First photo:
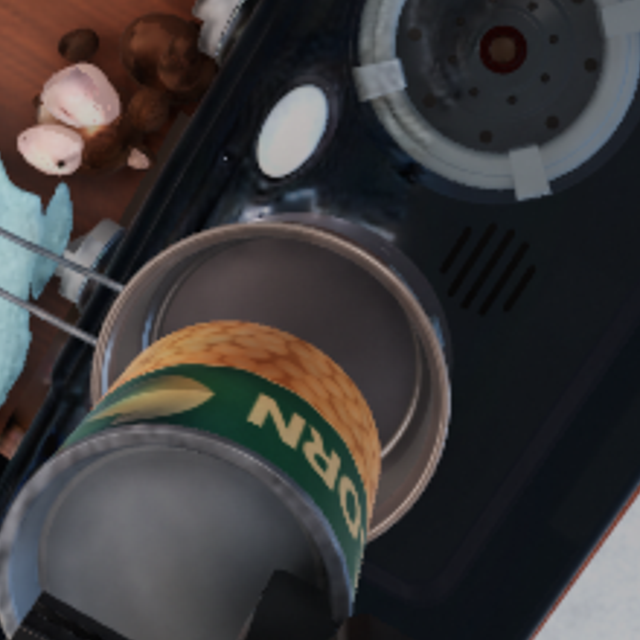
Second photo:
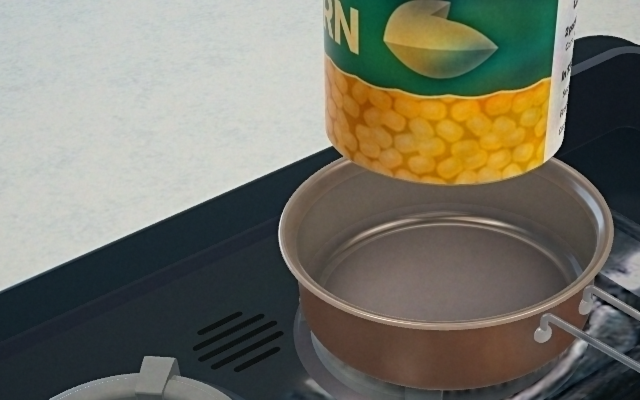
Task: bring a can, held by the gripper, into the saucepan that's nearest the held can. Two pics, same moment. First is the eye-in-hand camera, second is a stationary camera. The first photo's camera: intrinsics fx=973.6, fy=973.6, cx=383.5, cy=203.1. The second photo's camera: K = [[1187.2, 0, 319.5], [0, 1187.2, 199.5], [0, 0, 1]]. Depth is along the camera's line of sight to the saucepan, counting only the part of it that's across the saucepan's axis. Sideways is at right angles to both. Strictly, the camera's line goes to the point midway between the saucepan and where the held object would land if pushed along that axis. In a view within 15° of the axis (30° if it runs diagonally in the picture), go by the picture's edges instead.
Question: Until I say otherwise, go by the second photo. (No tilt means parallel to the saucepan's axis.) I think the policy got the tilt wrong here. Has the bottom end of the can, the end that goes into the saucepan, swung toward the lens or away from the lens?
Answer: toward

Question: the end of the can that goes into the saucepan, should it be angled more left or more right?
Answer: right

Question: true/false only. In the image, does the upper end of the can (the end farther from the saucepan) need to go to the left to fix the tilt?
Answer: true

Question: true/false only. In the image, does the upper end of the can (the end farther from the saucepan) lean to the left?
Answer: false
